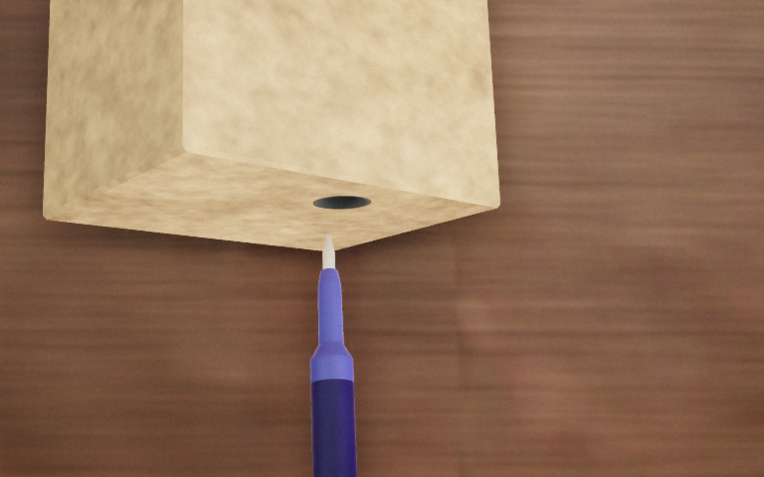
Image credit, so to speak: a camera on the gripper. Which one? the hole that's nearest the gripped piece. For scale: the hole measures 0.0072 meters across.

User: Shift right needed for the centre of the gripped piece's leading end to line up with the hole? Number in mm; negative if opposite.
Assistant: 2
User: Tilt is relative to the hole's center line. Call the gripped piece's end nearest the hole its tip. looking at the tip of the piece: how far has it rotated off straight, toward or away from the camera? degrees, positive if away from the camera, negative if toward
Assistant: +11°
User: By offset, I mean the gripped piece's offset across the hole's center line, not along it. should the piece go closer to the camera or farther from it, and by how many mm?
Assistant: farther from the camera, 3 mm
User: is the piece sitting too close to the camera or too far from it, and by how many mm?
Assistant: too close to the camera, 3 mm
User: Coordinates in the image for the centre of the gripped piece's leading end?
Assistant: (328, 235)
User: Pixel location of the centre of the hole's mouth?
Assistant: (342, 202)
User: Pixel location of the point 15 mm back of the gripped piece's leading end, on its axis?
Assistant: (331, 344)
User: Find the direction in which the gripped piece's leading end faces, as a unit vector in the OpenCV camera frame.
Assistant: [-0.05, -0.93, 0.38]
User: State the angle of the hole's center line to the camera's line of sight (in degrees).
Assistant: 76
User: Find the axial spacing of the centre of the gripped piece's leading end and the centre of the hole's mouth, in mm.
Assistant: 5
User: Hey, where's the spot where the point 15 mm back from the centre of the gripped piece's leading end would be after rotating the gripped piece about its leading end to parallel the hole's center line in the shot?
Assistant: (331, 348)
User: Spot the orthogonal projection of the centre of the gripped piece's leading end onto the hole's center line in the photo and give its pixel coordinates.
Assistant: (343, 238)
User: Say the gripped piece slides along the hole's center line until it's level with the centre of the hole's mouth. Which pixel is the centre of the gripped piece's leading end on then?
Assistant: (327, 198)
